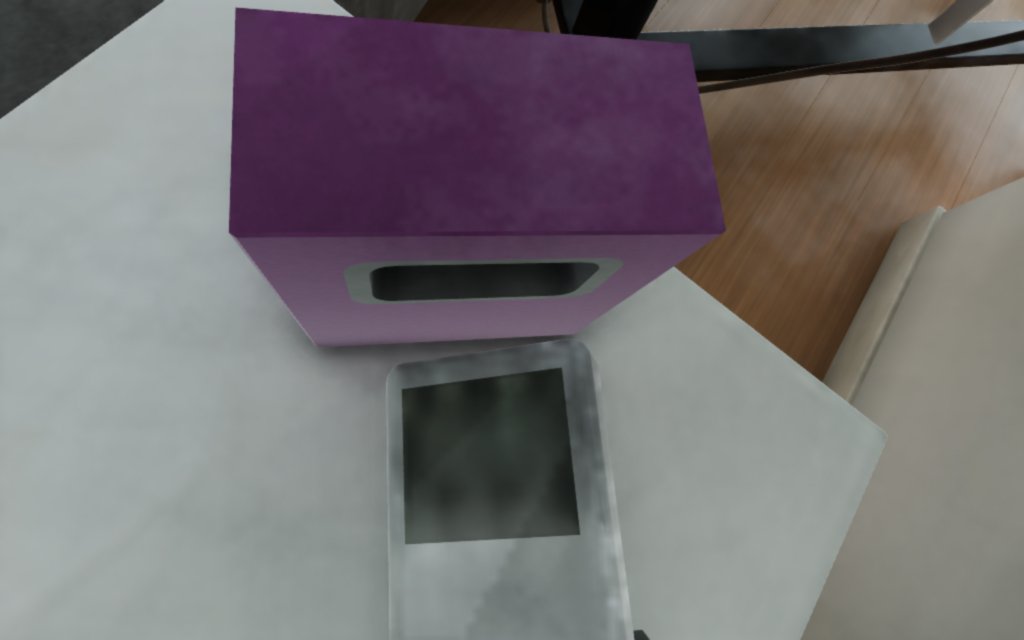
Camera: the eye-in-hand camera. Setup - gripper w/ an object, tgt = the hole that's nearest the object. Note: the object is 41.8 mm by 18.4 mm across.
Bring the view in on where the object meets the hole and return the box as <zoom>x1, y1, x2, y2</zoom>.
<zoom>200, 30, 810, 640</zoom>
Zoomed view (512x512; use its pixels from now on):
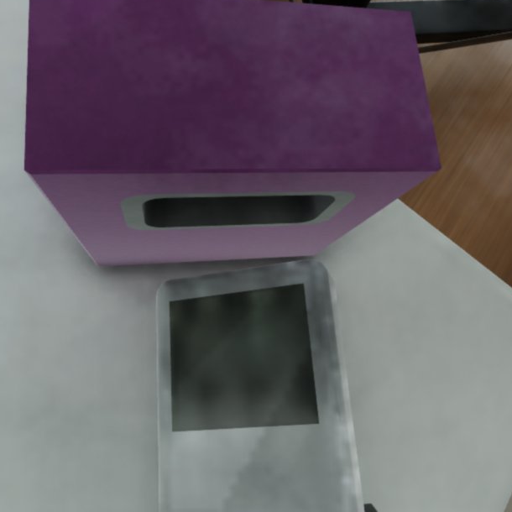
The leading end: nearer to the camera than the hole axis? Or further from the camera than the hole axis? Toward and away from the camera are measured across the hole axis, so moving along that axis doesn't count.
Nearer
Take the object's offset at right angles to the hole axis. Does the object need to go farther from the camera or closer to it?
Farther from the camera, by 1.9 mm.
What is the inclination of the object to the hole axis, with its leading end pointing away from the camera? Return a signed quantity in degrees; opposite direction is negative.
4
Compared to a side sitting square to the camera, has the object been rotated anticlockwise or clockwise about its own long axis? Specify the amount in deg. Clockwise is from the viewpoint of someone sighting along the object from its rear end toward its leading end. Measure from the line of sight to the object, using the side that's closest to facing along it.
18° anticlockwise
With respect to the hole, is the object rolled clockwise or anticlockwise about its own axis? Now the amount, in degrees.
28° anticlockwise
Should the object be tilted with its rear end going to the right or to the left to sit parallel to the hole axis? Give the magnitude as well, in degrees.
1° right
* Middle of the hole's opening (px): (238, 212)
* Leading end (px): (245, 274)
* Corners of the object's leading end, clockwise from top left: (155, 279), (320, 254), (330, 269), (185, 290)
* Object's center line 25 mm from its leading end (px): (252, 380)
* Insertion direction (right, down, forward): [-0.09, -0.97, 0.23]
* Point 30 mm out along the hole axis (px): (248, 330)
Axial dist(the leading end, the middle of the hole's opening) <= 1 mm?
No
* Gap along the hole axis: 16.6 mm
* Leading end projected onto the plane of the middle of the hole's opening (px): (239, 209)
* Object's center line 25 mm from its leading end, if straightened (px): (254, 380)
